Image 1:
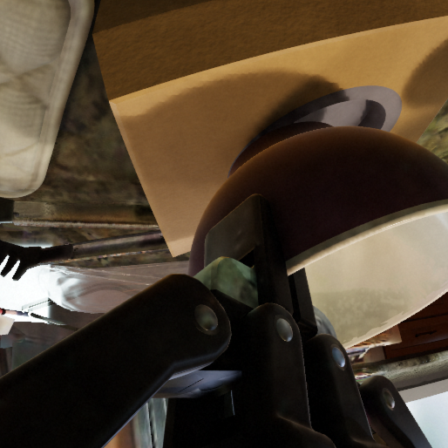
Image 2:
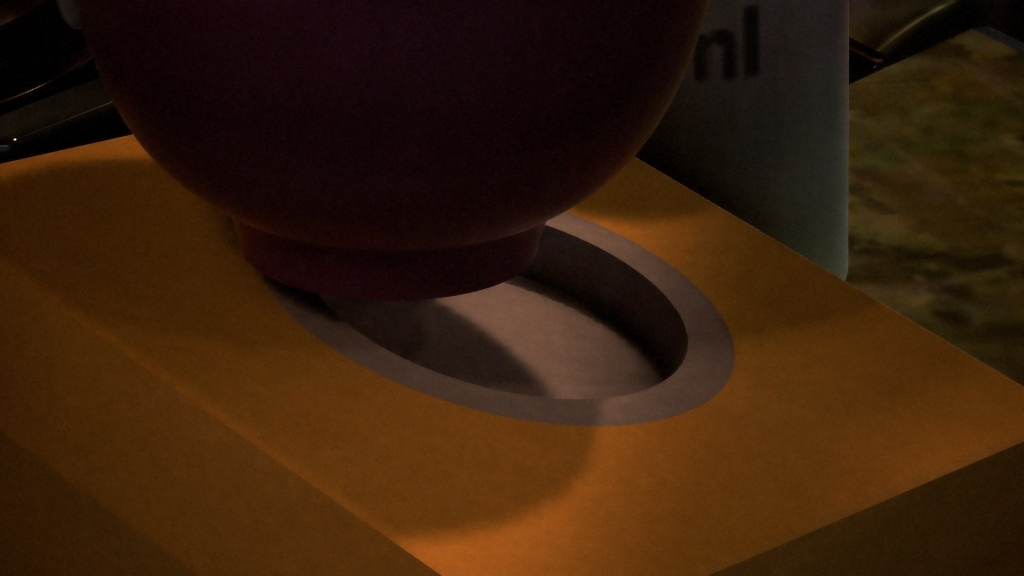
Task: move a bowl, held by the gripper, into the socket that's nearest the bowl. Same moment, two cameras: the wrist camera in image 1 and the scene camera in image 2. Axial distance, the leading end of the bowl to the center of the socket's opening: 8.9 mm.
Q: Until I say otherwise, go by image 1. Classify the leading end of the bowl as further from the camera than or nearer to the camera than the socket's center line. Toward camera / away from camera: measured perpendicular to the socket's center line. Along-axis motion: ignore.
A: nearer

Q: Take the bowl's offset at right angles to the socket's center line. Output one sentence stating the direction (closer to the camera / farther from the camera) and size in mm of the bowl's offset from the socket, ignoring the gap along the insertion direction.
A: The bowl is 17.4 mm closer to the camera.

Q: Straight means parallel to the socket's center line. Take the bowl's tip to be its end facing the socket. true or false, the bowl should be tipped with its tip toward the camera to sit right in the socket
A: true

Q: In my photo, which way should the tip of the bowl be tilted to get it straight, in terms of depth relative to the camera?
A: Toward the camera
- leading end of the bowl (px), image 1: (289,168)
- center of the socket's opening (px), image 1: (318,148)
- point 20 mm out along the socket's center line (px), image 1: (338,186)
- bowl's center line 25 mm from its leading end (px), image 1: (312,217)
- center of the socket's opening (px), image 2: (497,296)
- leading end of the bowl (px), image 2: (388,244)
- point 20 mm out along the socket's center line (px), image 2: (525,196)
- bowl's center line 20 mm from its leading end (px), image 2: (390,135)
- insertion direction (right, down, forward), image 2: [-0.24, 0.87, 0.44]
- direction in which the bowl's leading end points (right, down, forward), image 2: [-0.03, 0.93, 0.37]
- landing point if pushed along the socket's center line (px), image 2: (377,289)
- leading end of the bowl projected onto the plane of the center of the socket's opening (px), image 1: (280,150)

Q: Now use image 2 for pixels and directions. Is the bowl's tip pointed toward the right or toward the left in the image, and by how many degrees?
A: Toward the right, 13°
